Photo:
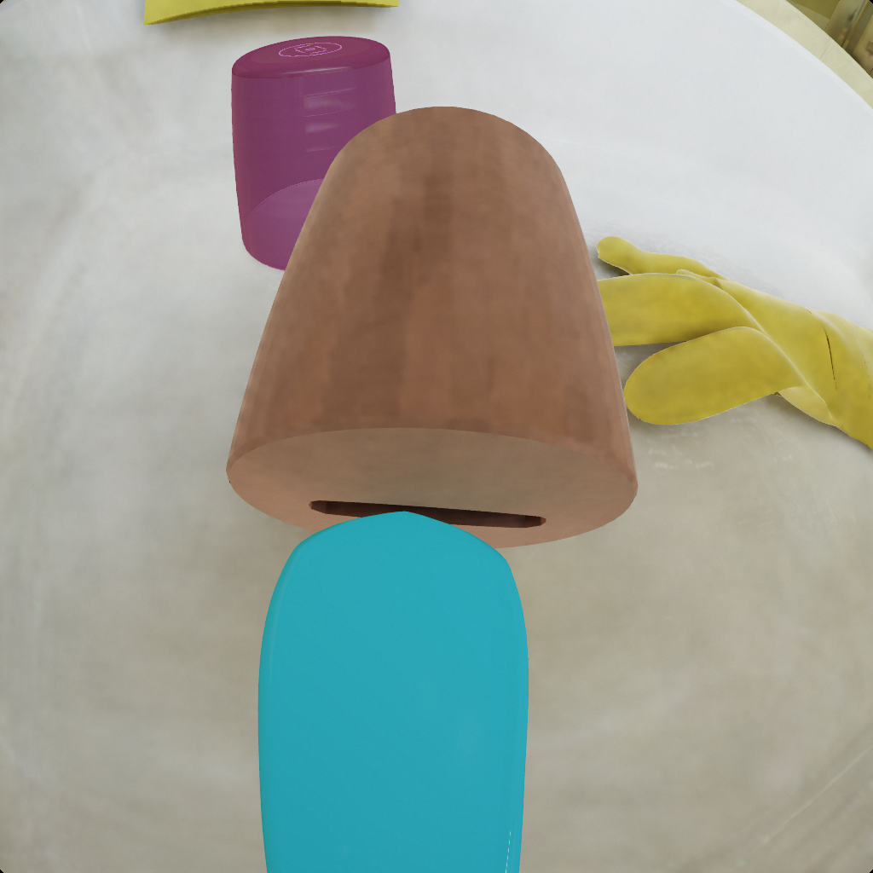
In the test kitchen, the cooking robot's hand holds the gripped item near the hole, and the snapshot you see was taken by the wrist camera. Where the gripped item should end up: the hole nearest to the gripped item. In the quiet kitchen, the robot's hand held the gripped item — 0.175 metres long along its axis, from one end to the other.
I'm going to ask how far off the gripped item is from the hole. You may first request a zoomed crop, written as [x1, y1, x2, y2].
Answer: [120, 343, 650, 873]
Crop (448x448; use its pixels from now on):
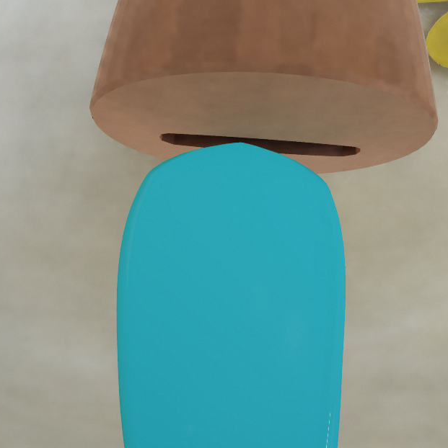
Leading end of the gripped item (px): [238, 150]
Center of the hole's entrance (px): [262, 146]
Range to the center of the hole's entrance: 4.8 cm
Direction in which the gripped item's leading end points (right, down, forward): [-0.01, -0.76, 0.65]

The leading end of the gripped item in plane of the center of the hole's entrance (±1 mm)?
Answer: Yes
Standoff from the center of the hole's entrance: 0.9 mm
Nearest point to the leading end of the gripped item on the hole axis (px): [262, 152]
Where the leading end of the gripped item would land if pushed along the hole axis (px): [239, 144]
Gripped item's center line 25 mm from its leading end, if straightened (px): [228, 340]

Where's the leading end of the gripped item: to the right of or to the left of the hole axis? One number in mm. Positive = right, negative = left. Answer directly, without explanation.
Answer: -3.1

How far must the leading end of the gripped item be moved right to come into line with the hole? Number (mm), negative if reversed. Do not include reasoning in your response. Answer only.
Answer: 3.1

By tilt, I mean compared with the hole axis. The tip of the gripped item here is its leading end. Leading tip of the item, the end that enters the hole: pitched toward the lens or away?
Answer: Away

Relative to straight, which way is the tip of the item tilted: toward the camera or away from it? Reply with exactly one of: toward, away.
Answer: away

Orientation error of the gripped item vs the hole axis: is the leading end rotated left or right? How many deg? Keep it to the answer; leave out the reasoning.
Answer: Left, 2.0°
